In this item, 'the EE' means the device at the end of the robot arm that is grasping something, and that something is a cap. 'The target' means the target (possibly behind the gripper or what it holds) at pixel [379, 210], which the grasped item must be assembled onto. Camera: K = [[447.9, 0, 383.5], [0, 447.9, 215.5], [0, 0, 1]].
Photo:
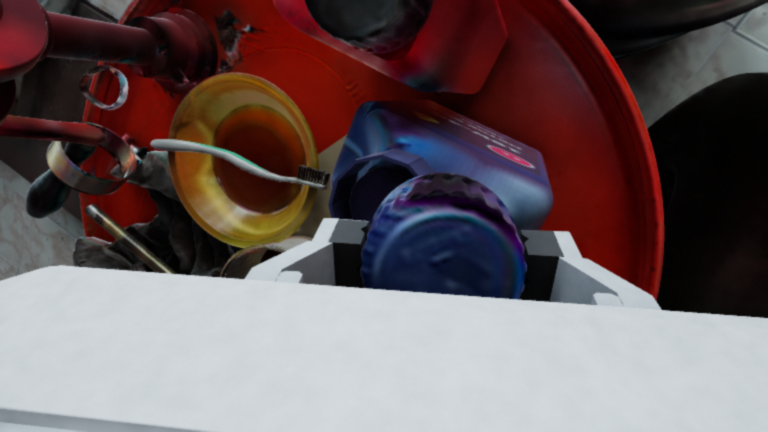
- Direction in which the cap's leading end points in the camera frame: [0.12, -0.23, 0.97]
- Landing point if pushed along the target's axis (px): [450, 230]
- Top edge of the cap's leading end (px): [443, 172]

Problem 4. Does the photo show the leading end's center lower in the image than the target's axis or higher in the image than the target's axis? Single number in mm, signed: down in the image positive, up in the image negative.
5

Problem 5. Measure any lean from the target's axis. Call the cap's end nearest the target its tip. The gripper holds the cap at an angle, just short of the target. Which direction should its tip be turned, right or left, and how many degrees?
Right, 11 degrees

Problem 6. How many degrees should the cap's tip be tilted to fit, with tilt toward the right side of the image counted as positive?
11°
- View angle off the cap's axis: 17 degrees

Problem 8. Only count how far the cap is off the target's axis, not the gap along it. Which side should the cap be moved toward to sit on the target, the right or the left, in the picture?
left
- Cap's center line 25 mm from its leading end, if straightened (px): [425, 272]
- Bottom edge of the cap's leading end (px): [438, 313]
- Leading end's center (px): [441, 245]

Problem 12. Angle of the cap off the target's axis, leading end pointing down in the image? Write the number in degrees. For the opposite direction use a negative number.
1
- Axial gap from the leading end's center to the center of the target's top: 19 mm
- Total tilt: 11 degrees
